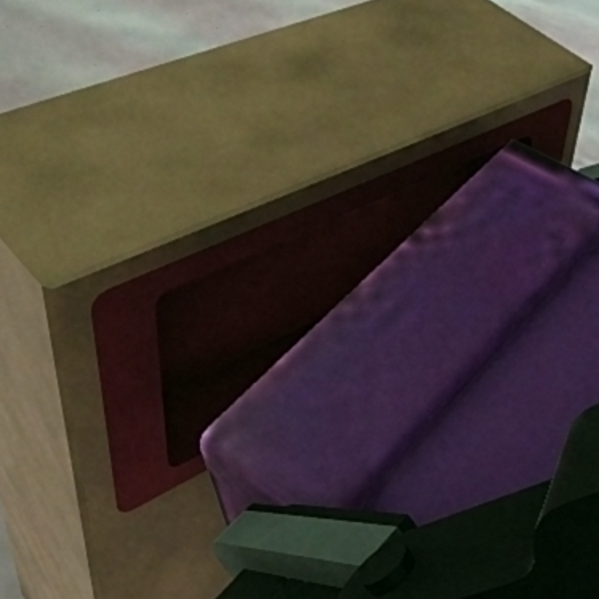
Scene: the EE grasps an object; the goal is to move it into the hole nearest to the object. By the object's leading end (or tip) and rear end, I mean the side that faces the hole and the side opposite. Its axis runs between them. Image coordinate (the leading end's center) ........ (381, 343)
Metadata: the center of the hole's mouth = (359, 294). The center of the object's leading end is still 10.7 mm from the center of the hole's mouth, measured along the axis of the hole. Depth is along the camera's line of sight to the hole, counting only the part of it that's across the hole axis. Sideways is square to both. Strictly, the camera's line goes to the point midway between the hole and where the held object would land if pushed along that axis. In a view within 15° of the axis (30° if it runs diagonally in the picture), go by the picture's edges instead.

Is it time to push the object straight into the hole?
Not yet. Tilt the object's rear end 9.8 degrees toward the bottom of the picture and 6.6 degrees to the near side, pivoting on its leading end. Twist it 11.0 degrees clockwise, as seen from its rear end. Move the object 3.0 mm toward the top of the picture and 3.6 mm to the far side. Then guide it straight in.
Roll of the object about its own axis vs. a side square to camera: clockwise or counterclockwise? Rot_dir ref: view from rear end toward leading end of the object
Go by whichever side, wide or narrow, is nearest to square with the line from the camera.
Clockwise
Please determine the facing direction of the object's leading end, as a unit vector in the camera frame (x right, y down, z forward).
[-0.80, -0.45, 0.39]
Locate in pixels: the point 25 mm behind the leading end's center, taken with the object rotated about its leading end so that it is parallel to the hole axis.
(503, 456)
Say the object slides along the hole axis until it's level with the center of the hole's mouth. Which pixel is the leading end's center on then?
(334, 300)
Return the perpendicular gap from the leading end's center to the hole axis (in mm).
4.6 mm
